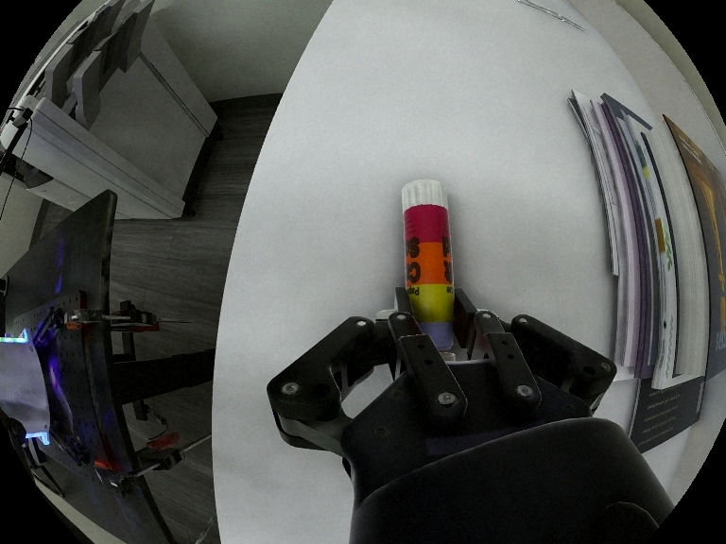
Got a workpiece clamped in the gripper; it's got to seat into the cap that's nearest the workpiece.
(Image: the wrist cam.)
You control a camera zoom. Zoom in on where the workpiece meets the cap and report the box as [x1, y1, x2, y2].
[340, 190, 530, 380]
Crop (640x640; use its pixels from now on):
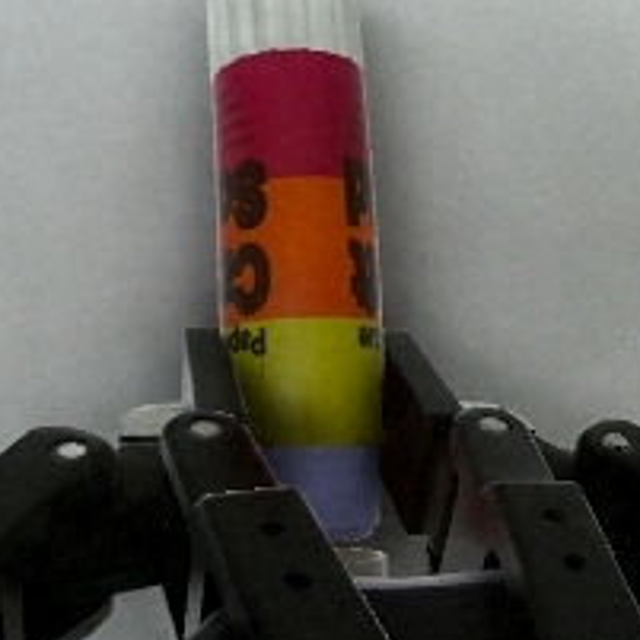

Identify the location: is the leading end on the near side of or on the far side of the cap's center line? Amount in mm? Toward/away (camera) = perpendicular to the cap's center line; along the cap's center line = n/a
Can't tell exactly from this view: somewhere between 6.0 mm to the near side and 15.0 mm to the far side. I'd look again from closer, or from another side.
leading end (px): [303, 536]
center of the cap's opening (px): [303, 556]
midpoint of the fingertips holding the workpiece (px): [292, 376]
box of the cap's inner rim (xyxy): [226, 548, 380, 565]
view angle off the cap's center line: 83°
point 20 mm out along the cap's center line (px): [303, 442]
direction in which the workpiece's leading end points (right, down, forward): [-0.01, 0.98, -0.19]
